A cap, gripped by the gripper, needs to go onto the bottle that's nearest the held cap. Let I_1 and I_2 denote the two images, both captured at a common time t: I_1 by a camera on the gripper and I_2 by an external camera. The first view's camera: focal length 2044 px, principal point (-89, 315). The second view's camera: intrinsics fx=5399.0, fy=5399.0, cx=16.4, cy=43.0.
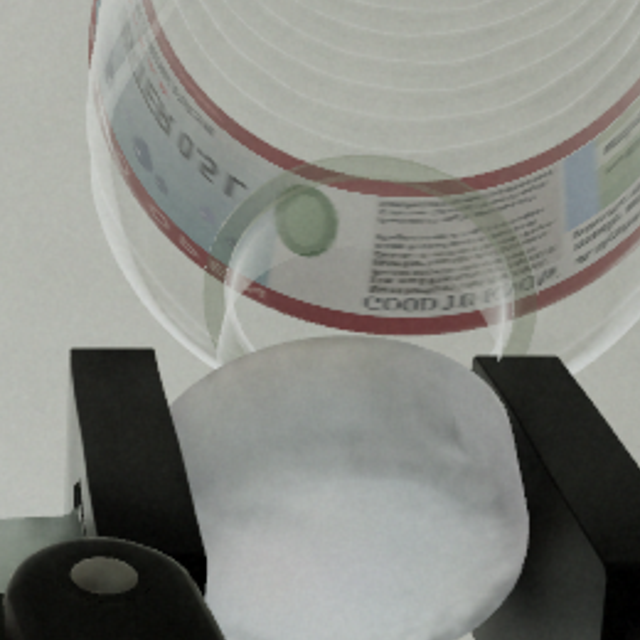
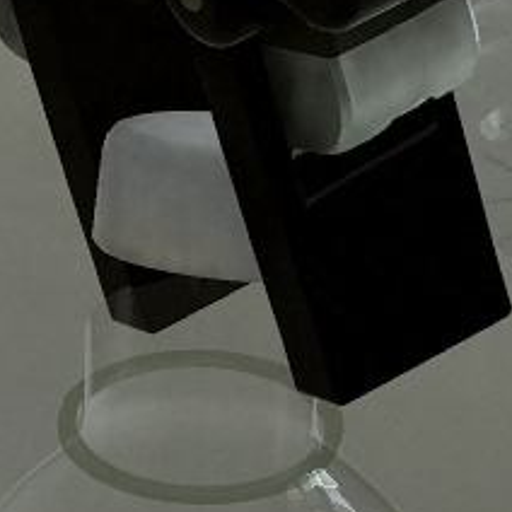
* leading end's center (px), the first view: (325, 456)
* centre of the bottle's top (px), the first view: (355, 368)
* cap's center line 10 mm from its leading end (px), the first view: (340, 558)
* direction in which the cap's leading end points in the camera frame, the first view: [0.03, -0.71, 0.70]
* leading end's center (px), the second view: (240, 254)
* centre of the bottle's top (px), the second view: (202, 332)
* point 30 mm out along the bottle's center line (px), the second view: (208, 54)
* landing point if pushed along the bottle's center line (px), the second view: (238, 328)
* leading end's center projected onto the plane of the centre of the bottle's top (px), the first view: (335, 400)

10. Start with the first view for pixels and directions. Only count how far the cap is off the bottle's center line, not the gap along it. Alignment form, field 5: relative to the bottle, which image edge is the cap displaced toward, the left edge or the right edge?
Left edge

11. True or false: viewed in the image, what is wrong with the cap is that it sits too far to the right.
False

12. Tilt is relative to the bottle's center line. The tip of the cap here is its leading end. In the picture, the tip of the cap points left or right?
left

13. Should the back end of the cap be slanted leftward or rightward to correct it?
It should be slanted leftward.

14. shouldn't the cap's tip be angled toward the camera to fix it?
no

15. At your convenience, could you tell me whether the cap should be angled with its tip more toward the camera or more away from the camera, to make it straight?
Away

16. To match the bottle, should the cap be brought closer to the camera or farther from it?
Closer

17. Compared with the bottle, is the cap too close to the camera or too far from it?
Too far
